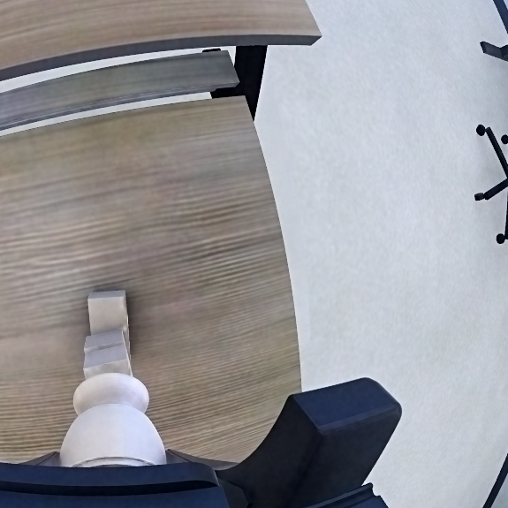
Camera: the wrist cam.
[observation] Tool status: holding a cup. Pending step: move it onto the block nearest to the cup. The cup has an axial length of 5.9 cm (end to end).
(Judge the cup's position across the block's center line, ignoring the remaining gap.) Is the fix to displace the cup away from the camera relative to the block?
Yes
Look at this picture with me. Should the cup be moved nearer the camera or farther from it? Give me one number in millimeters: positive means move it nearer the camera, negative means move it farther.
-7 mm
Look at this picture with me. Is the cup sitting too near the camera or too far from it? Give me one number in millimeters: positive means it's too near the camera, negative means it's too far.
+7 mm
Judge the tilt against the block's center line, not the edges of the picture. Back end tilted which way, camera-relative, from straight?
Away from the camera.
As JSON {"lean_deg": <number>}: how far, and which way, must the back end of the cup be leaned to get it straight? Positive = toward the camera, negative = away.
{"lean_deg": 14.9}
